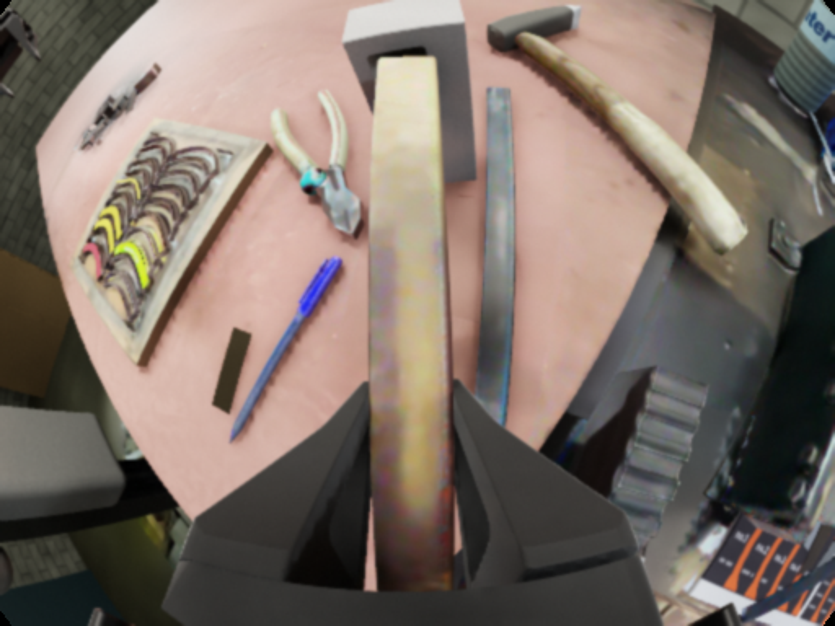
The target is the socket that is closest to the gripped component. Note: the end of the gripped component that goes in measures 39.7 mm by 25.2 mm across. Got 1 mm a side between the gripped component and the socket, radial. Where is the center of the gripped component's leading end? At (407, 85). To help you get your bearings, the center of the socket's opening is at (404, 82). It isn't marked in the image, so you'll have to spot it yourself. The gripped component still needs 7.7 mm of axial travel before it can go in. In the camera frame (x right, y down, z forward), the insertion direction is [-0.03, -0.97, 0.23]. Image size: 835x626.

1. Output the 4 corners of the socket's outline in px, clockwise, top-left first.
(365, 56), (425, 45), (437, 107), (387, 114)
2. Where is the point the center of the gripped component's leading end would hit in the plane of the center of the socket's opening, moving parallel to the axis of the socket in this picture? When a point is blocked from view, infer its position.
(407, 76)
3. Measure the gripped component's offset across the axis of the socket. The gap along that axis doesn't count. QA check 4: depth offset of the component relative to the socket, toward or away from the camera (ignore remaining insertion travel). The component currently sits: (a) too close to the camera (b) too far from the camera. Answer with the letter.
a
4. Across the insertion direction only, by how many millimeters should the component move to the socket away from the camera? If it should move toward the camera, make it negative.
+4.0 mm
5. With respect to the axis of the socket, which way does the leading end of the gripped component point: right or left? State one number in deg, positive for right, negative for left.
0
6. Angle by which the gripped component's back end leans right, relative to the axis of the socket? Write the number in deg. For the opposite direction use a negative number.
0
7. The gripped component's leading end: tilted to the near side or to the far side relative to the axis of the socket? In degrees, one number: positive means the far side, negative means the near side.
-4
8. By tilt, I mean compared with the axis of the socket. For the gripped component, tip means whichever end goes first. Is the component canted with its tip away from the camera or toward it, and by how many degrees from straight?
Tip toward the camera, 4°
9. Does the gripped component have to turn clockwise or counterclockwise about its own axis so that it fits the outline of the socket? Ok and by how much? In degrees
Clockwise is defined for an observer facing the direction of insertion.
10° counterclockwise
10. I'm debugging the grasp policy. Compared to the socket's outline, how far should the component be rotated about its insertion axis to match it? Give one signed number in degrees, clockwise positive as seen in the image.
-10°
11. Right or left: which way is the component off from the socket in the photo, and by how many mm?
Right, 1.7 mm
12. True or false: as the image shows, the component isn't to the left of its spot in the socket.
True
